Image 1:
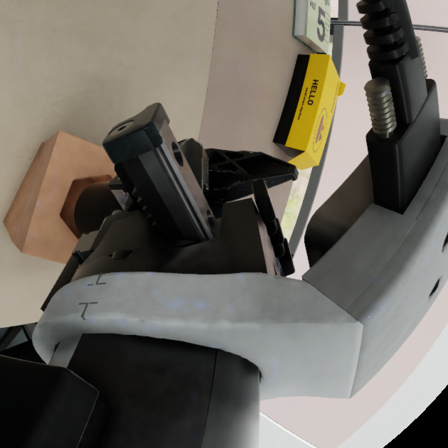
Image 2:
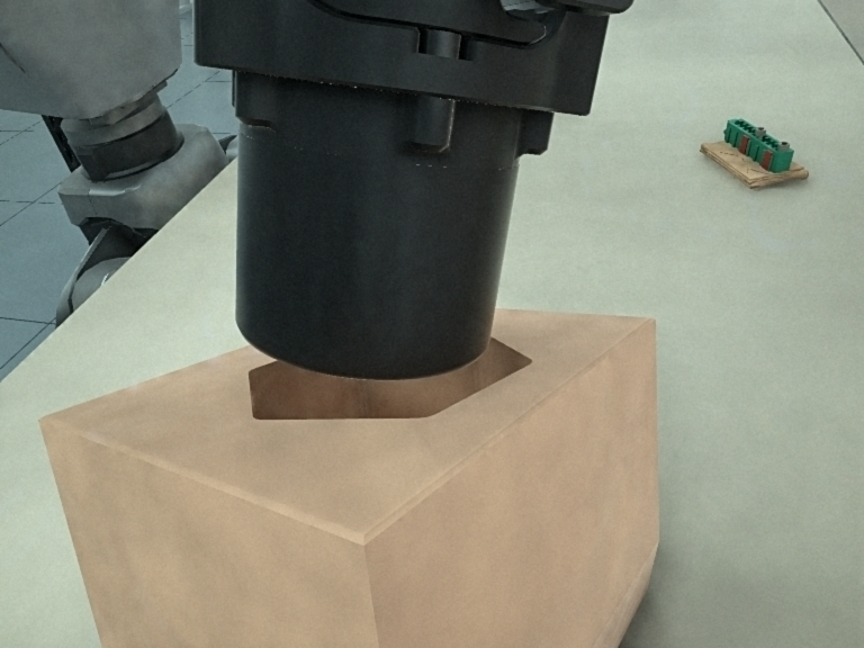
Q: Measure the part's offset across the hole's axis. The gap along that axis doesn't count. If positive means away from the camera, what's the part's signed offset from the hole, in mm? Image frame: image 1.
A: -1.0 mm
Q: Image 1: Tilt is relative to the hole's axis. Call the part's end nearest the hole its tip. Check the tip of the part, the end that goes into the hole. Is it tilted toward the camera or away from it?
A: Toward the camera
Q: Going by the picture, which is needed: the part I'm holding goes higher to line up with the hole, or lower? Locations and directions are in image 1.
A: higher
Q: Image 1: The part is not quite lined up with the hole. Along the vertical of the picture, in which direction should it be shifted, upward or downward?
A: Upward
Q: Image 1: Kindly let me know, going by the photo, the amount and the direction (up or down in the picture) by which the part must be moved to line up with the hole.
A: Up, 3.5 mm
